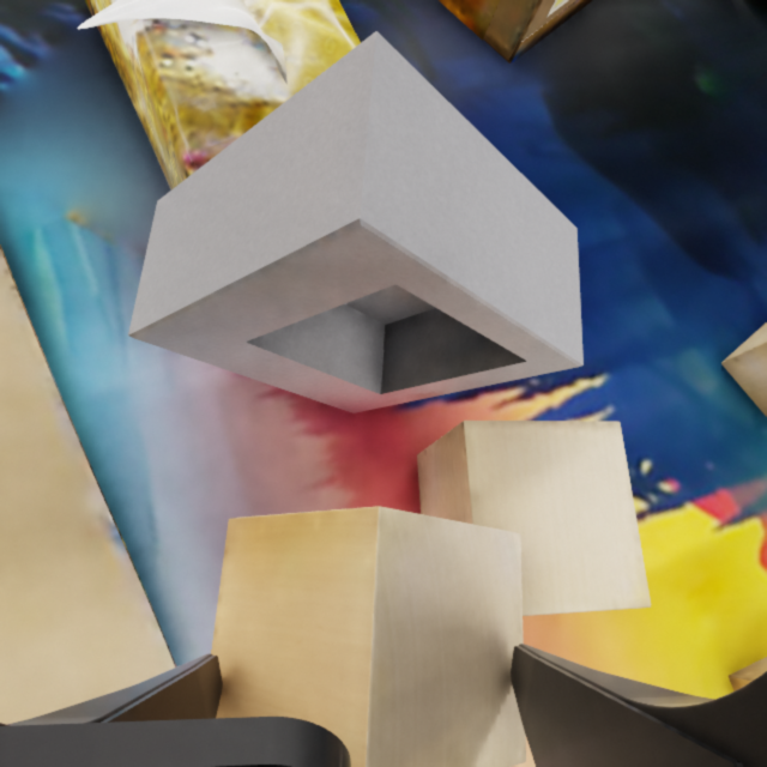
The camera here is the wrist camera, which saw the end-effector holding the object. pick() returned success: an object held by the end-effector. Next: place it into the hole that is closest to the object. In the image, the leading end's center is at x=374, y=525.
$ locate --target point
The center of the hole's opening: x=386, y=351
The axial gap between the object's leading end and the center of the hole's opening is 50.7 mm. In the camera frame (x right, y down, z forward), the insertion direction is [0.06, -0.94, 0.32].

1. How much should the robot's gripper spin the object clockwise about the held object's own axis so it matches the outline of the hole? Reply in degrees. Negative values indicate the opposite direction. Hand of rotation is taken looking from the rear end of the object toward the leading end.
0
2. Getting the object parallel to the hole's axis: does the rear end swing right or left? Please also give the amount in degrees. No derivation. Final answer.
left, 1°
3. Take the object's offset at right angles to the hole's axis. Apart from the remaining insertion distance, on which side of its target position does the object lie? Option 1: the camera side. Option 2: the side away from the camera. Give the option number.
2
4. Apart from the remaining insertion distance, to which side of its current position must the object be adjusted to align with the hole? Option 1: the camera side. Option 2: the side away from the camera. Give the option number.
1
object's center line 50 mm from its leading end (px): x=364, y=724
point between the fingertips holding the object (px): x=367, y=663
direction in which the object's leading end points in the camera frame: [0.05, -0.94, 0.33]
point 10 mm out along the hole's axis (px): x=384, y=383
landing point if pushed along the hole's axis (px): x=385, y=359
